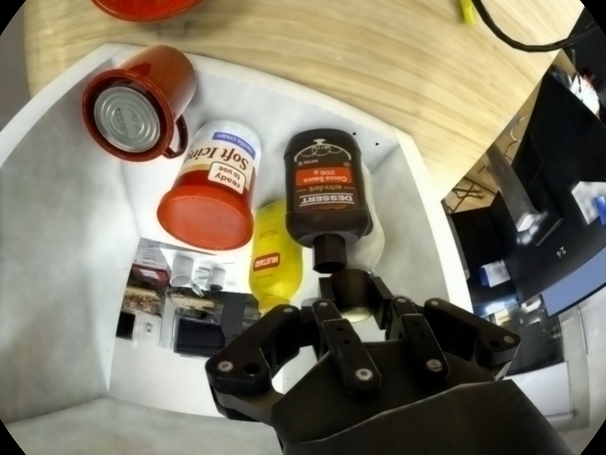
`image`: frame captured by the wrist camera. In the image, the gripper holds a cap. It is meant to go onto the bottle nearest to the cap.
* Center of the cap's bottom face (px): [349, 281]
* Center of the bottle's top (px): [329, 267]
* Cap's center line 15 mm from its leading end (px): [351, 300]
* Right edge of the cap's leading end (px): [371, 279]
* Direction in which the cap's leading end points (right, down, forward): [0.00, -0.70, 0.72]

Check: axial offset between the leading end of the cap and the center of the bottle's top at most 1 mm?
No
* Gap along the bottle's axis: 13.9 mm
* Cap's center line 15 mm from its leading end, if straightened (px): [350, 302]
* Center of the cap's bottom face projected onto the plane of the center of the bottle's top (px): [347, 263]
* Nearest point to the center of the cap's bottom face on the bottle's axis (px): [330, 285]

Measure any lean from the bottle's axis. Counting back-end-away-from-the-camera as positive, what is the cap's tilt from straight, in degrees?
-12.8 degrees

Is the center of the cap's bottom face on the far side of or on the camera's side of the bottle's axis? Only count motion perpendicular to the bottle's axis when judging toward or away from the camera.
Camera's side

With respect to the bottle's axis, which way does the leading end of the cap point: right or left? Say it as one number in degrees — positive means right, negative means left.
-1.9

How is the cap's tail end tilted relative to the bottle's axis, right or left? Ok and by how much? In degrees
Right, 1.9°
